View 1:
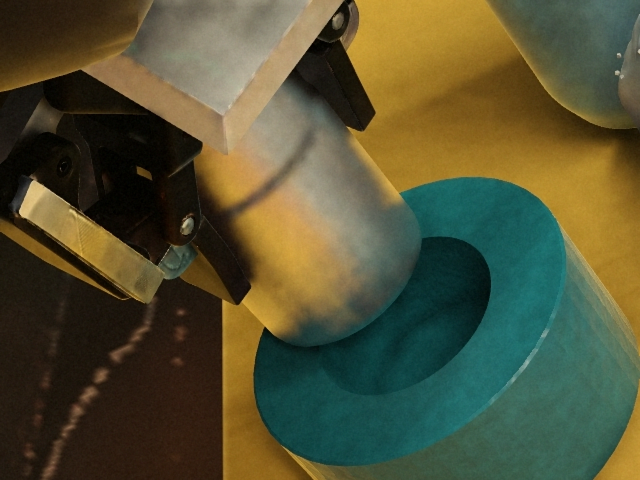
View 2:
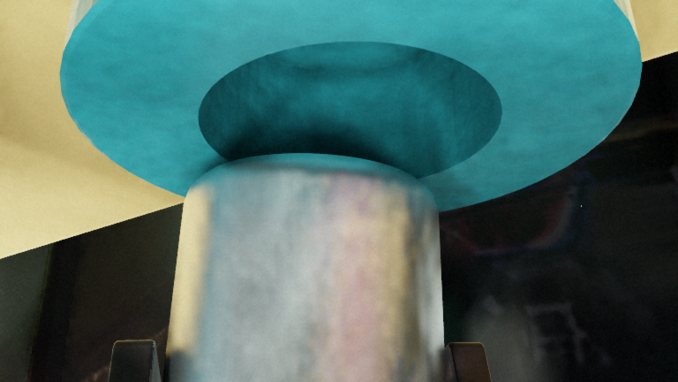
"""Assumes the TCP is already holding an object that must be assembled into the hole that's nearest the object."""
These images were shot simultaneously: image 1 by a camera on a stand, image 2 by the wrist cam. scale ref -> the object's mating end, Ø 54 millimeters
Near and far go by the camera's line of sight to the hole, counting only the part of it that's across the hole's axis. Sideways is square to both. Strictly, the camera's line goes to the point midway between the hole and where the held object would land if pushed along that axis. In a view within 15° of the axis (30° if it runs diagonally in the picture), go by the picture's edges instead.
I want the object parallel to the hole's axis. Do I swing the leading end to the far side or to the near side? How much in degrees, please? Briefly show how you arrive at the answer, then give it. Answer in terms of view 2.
Leading end at (312, 189)
30 mm back along its center line: (307, 332)
If it were straight, that would be at (312, 330)
The difference has a component of 2.5 px to the far side
At about 0.97 px/mm, that's 2.5 / 0.97 = 2.6 mm
Its tail end leans asin(2.6 / 30) = 5° that way, so its leading end points to the near side
=> far side, 5 degrees
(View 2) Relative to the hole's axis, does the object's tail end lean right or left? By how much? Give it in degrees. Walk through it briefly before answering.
Leading end at (312, 189)
30 mm back along its center line: (307, 332)
If it were straight, that would be at (312, 330)
The difference has a component of 5.5 px left
At about 5.03 px/mm, that's 5.5 / 5.03 = 1.1 mm
Its tail end leans asin(1.1 / 30) = 2° that way, so its leading end points right
=> left, 2 degrees
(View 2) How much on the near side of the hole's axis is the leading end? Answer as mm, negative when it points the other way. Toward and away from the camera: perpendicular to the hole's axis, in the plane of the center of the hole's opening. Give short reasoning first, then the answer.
View 2: leading end at (312, 189), hole at (349, 129)
View 1: leading end at (350, 281), hole at (403, 314)
Let g be the gap along the axis, d the offset away from view 2's camera, and s the offset to the right in view 2
s ≈ -7.4 mm
In view 2 it looks 12.6 mm out along the axis: 0.88 g + 0.47 d + 0.02 s = 12.6
In view 1 it looks -5.8 mm across the axis (right is positive): -0.53 d - 0.85 s = -5.8
Solving: g = 2.3 mm, d = 22.8 mm
=> -22.8
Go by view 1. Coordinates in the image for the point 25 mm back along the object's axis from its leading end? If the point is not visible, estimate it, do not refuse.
(301, 225)
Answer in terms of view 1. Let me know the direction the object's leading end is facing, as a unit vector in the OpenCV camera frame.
[0.56, 0.64, 0.53]
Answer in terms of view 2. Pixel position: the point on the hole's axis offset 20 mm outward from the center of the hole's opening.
(352, 233)
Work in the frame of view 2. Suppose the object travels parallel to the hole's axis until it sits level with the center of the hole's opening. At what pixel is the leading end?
(312, 180)
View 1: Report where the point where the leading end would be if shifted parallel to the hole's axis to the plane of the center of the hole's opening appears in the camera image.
(354, 286)
